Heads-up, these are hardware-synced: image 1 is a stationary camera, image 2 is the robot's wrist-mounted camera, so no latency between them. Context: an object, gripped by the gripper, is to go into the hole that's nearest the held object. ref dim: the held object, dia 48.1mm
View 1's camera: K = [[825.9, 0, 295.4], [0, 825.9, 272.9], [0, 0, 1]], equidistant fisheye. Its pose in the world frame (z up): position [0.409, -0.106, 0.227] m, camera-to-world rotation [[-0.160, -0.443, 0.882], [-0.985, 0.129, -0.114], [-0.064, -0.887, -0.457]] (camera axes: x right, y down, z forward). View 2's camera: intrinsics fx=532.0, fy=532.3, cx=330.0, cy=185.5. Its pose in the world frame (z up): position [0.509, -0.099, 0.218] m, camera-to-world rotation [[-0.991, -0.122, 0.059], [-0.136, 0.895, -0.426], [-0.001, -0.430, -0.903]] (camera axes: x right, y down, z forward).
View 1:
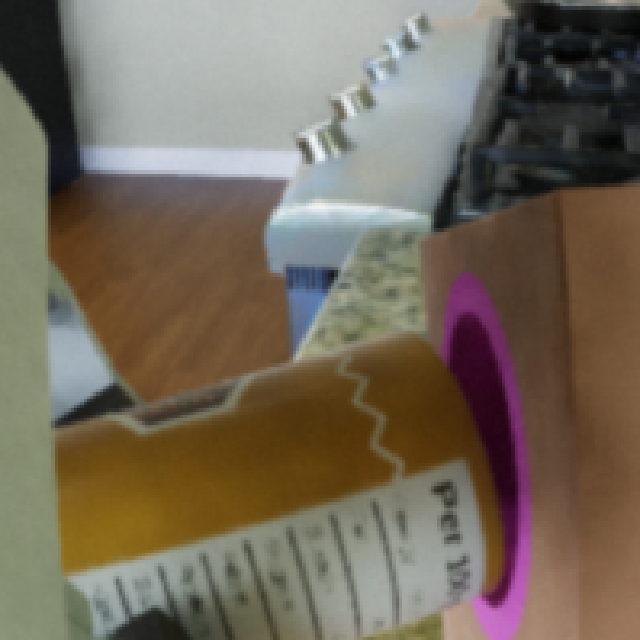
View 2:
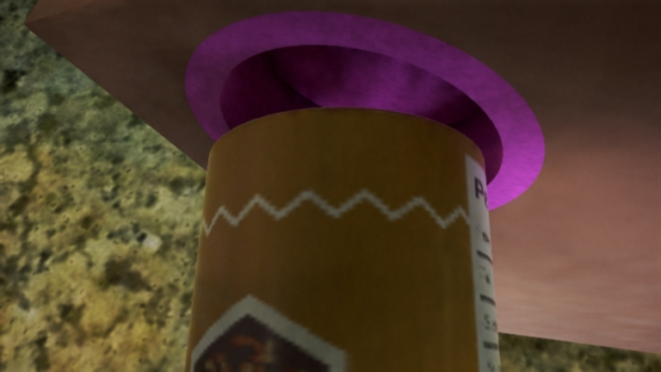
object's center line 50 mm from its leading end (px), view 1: (162, 548)
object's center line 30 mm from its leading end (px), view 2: (342, 343)
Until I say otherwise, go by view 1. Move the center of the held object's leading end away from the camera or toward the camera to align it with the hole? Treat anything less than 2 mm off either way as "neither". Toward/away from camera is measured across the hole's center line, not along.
neither
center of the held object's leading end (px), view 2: (345, 169)
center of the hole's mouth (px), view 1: (477, 459)
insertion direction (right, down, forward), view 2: [0.25, -0.88, 0.42]
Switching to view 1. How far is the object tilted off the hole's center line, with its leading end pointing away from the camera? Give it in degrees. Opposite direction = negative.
6.0
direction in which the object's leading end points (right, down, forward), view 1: [0.95, -0.26, 0.16]
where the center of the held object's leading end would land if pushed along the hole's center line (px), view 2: (352, 142)
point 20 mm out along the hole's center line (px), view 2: (328, 243)
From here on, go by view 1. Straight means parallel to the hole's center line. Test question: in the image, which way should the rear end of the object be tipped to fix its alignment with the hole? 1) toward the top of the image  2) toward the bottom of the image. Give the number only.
1
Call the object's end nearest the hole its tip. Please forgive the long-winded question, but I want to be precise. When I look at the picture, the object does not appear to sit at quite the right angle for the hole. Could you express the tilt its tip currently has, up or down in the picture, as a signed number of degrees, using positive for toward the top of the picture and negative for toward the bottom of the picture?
+12.5°
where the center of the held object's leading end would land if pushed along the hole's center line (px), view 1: (476, 458)
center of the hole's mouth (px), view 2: (355, 143)
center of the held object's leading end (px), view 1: (444, 461)
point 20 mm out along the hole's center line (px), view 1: (362, 471)
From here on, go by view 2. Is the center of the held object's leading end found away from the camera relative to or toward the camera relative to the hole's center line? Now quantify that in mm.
away, 0.2 mm
